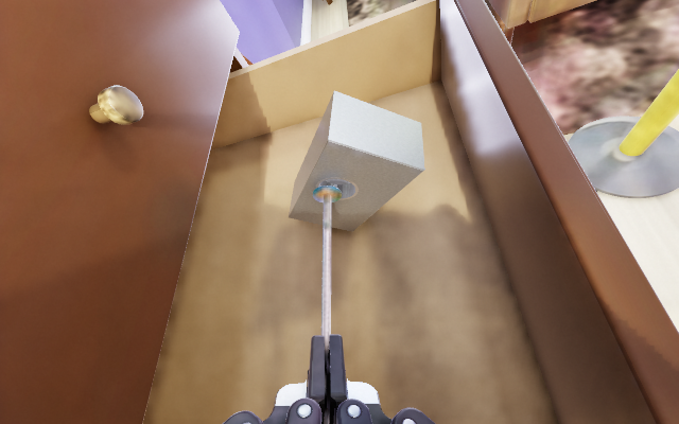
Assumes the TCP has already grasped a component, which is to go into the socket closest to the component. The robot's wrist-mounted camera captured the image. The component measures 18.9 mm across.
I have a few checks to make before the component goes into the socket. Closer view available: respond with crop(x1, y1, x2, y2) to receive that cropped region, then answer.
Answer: crop(250, 140, 420, 310)
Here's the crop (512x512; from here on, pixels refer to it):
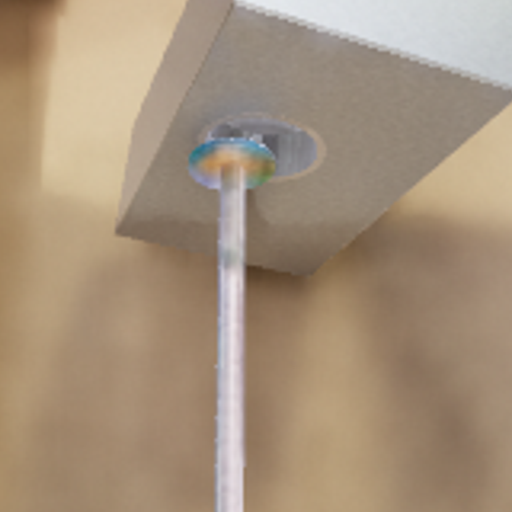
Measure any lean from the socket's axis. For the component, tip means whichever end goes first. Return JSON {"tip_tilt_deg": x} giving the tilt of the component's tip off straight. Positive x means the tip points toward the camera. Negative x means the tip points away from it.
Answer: {"tip_tilt_deg": -2}
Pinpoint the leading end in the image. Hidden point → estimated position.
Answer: (232, 161)
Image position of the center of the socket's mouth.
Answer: (261, 149)
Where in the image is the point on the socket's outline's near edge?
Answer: (265, 118)
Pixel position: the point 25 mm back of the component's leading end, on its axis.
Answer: (231, 267)
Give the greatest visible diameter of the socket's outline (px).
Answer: 113
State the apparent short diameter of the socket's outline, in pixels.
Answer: 59
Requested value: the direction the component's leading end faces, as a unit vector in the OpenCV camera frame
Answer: [-0.01, -0.88, 0.47]
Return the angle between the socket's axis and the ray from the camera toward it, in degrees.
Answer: 59
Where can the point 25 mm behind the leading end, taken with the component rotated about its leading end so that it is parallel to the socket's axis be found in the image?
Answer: (220, 268)
